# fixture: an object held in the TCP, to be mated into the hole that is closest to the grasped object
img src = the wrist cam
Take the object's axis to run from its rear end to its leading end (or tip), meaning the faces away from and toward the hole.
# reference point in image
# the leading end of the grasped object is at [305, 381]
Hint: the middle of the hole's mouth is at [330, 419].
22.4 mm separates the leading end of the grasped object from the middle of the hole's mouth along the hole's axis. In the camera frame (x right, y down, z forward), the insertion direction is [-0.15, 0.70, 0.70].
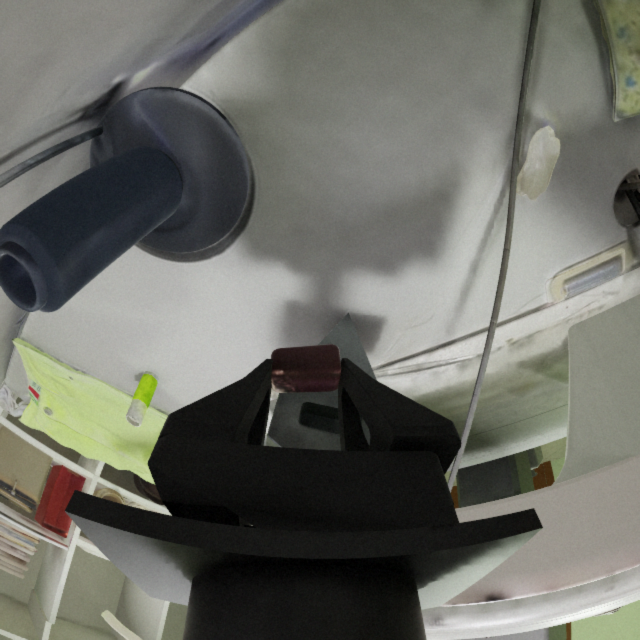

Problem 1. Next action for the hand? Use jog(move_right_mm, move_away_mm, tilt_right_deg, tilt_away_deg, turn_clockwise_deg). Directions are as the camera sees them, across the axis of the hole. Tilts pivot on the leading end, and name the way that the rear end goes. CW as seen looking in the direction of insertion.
jog(18.4, -4.3, 8, 10, 13)

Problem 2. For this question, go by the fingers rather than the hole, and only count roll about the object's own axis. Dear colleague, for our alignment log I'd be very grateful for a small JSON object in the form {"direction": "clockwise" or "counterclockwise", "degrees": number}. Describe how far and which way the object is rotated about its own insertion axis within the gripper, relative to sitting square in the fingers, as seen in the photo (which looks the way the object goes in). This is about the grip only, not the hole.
{"direction": "counterclockwise", "degrees": 4}

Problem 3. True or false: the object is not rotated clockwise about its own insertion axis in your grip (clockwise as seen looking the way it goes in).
True

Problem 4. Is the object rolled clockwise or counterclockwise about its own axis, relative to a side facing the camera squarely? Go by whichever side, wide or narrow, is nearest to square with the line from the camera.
clockwise

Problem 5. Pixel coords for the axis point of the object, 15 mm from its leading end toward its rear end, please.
[303, 366]

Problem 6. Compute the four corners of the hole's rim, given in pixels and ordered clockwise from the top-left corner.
[302, 400], [362, 413], [359, 438], [296, 425]

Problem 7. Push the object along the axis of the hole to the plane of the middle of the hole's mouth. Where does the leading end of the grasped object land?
[300, 403]
